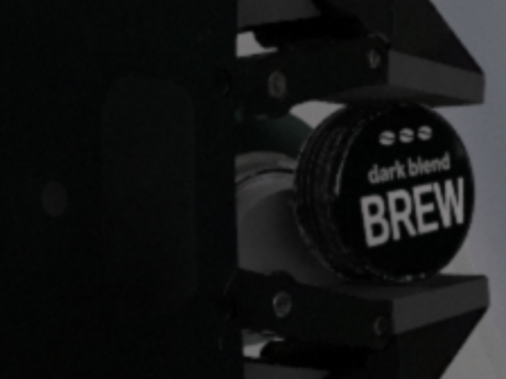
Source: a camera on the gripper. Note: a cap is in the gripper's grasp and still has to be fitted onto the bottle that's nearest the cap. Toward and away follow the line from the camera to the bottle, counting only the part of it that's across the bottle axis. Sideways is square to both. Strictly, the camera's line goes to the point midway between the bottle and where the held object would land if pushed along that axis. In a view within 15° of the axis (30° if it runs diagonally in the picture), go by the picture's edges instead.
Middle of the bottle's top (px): [296, 264]
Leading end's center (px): [364, 192]
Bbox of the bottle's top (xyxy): [227, 188, 361, 336]
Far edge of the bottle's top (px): [355, 291]
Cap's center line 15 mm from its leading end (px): [402, 191]
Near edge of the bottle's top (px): [232, 234]
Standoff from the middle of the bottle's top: 8 mm
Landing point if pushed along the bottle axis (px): [351, 187]

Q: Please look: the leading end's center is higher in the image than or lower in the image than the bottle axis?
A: Higher

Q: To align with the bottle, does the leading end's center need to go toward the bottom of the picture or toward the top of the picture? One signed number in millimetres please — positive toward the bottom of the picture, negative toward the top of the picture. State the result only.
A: 21

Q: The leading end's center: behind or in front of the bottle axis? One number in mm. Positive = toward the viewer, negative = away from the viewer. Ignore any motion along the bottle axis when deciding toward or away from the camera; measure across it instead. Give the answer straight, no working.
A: -5

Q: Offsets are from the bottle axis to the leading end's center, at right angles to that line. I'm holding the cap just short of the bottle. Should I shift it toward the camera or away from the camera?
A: I should shift it toward the camera.

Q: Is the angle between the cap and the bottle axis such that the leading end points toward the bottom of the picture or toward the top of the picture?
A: Down

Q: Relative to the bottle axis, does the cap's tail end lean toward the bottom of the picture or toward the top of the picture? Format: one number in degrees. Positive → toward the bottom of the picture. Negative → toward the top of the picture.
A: -11.3

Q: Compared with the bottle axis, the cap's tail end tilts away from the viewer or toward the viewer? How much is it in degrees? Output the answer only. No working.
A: Away, 1.7°
